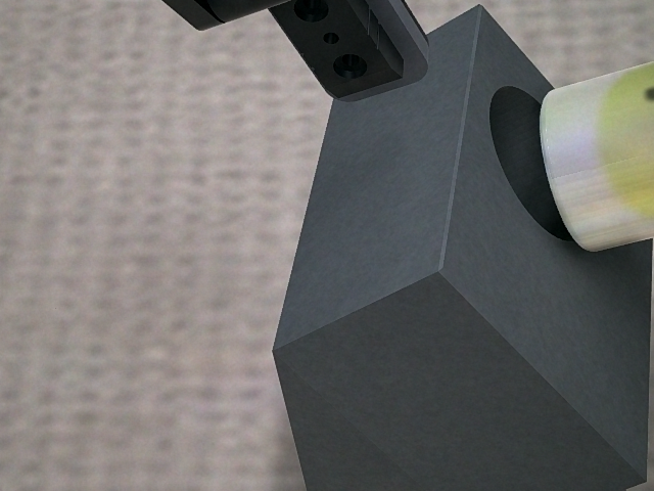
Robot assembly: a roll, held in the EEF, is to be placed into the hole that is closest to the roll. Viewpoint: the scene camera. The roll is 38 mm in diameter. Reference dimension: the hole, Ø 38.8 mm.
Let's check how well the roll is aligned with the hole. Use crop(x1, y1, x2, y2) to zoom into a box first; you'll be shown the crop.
crop(324, 20, 654, 350)
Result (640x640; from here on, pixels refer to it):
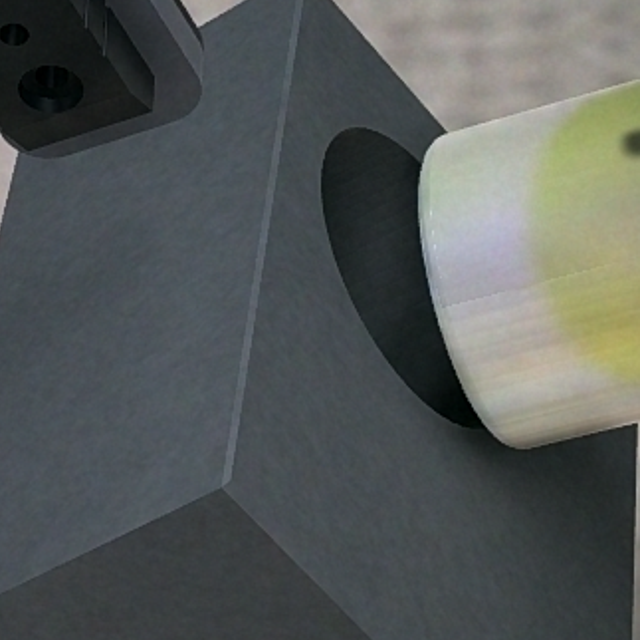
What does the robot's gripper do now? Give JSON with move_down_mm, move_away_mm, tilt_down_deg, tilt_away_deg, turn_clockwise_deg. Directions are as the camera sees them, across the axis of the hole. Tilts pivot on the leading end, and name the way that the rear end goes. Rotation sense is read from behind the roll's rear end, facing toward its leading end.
{"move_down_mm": -4.7, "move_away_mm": -1.3, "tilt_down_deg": -11, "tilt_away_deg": -8, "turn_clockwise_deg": 0}
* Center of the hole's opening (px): x=419, y=276
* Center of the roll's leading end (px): x=472, y=295
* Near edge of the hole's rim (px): x=355, y=308
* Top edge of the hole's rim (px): x=346, y=129
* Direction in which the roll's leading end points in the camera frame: [-0.89, 0.23, 0.40]
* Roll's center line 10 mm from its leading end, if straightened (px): x=543, y=259
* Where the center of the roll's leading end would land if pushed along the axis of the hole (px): x=441, y=310
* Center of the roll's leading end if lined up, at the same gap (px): x=450, y=261
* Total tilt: 14°
